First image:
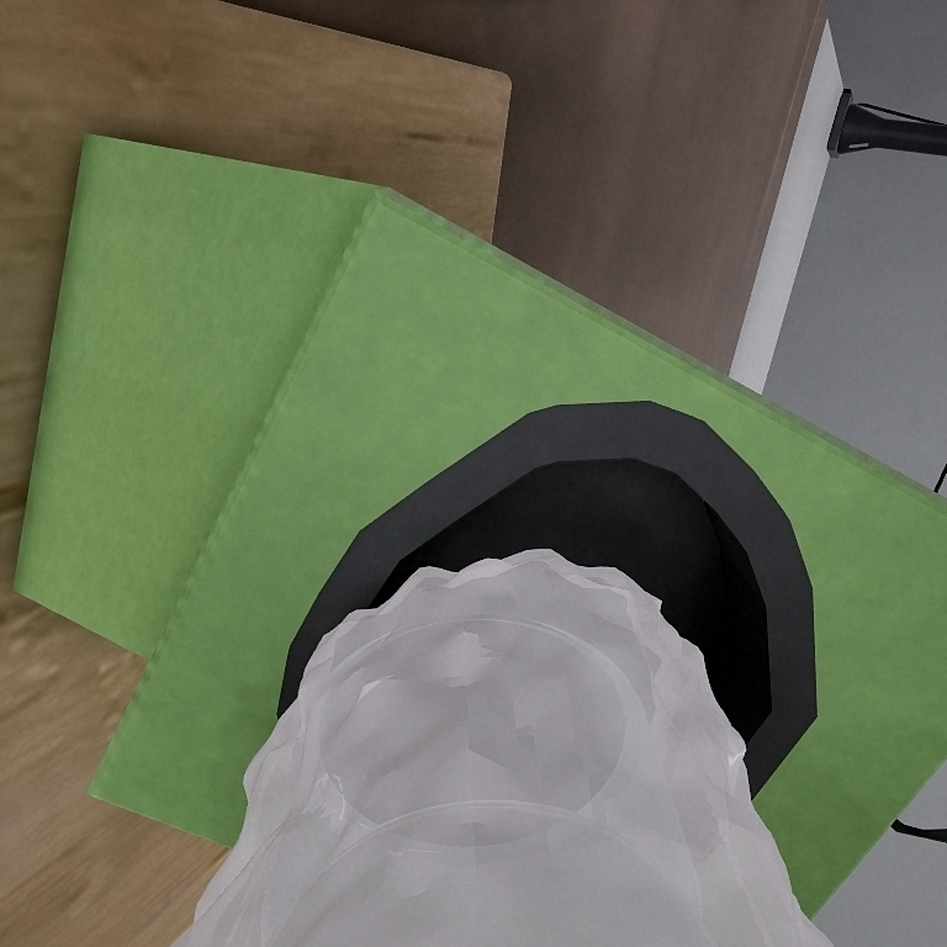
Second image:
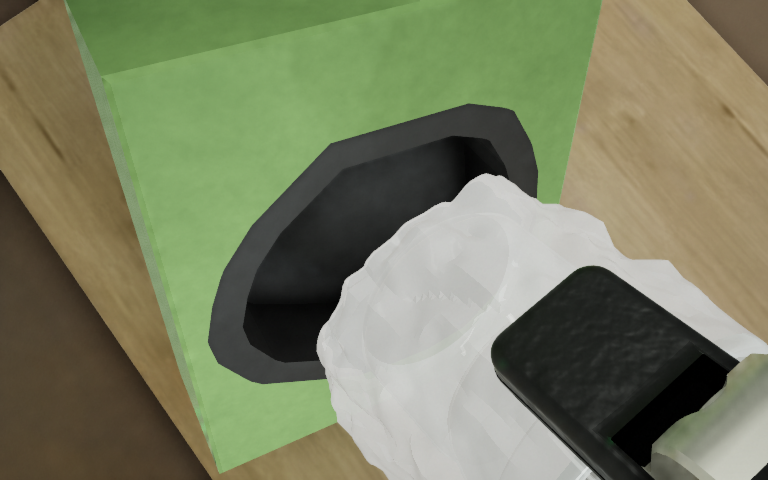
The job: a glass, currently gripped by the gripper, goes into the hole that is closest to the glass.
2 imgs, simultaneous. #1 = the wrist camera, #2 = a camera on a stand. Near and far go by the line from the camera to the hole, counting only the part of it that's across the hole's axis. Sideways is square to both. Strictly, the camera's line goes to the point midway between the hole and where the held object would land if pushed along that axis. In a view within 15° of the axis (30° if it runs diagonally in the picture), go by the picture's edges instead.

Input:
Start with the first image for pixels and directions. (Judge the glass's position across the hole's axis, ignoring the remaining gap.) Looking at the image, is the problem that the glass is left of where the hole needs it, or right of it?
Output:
It's left of it.
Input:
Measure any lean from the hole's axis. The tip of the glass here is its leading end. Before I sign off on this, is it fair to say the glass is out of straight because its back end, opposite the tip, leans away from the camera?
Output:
Yes
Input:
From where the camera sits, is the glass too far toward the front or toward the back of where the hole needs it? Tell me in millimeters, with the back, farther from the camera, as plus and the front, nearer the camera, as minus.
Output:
+2 mm
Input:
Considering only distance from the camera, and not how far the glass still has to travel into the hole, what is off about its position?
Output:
It is too far from the camera
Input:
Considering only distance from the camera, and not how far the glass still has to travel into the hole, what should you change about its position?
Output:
Move it closer to the camera
